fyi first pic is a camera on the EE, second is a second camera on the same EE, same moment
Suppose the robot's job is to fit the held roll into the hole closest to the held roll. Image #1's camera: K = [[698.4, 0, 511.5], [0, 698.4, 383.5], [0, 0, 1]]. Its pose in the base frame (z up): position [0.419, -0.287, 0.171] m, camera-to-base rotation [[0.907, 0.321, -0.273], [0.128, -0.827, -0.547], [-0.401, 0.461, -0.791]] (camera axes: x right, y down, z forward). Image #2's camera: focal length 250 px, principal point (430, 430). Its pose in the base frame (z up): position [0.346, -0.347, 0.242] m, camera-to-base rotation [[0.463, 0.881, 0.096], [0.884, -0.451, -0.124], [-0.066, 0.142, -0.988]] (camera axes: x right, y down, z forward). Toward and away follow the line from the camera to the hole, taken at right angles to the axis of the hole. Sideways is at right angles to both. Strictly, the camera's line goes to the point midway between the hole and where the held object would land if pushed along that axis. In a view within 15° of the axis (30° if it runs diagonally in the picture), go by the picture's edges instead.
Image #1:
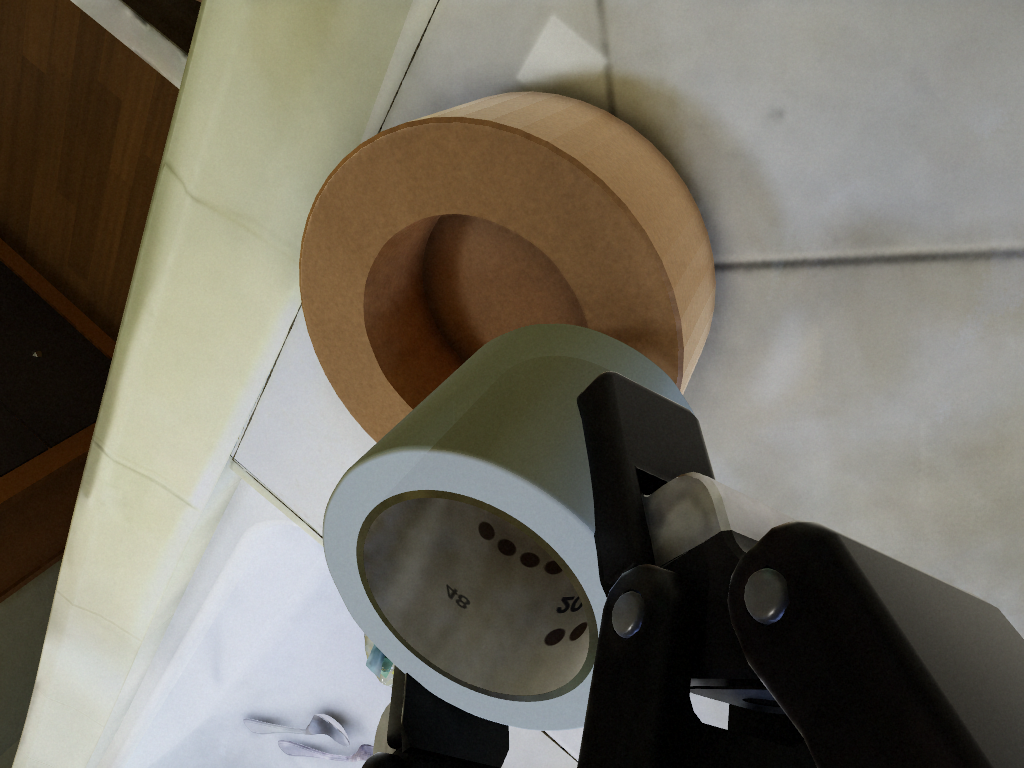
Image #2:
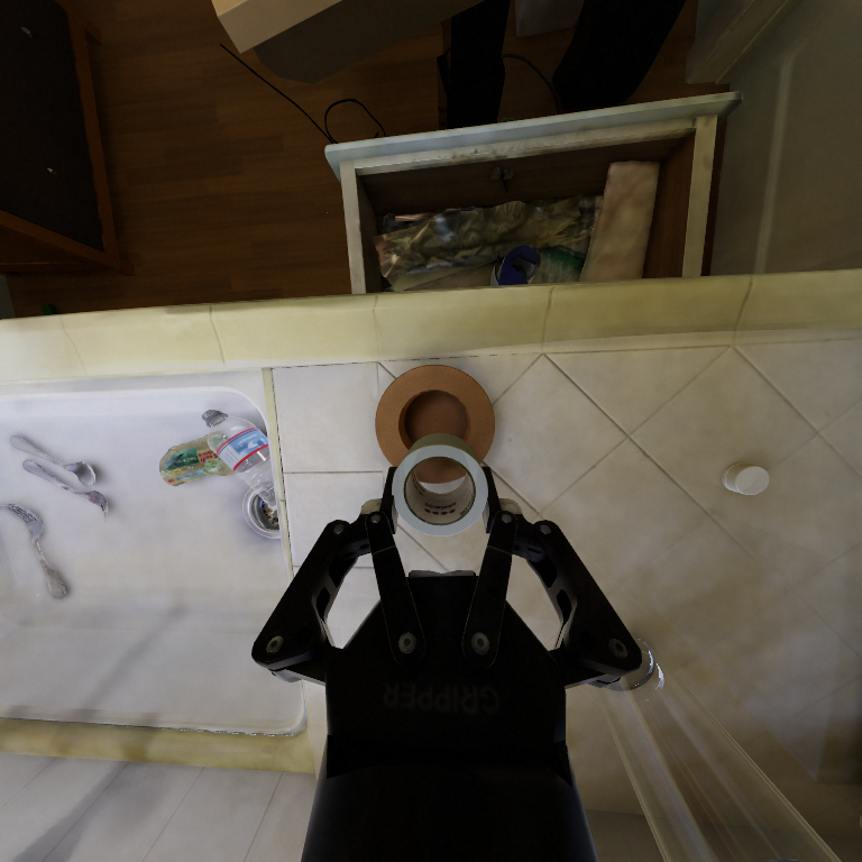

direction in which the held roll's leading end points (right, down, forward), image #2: [0.05, -0.13, 0.99]
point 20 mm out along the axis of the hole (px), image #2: (432, 429)
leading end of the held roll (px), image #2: (440, 469)
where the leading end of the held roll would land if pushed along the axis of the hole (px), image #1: (588, 418)
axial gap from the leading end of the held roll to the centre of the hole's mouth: 12.0 mm
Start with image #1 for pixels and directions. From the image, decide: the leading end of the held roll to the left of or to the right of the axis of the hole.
right
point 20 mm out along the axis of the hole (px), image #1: (427, 379)
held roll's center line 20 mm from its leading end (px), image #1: (535, 501)
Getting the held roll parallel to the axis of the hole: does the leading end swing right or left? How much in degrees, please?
1° left
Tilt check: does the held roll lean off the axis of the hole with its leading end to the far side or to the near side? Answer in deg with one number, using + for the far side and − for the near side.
1
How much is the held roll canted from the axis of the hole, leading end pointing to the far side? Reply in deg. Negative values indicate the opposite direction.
1
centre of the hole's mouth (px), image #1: (470, 339)
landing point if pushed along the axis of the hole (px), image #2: (441, 464)
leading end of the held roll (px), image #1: (570, 446)
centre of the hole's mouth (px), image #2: (434, 426)
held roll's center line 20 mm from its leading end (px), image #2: (440, 477)
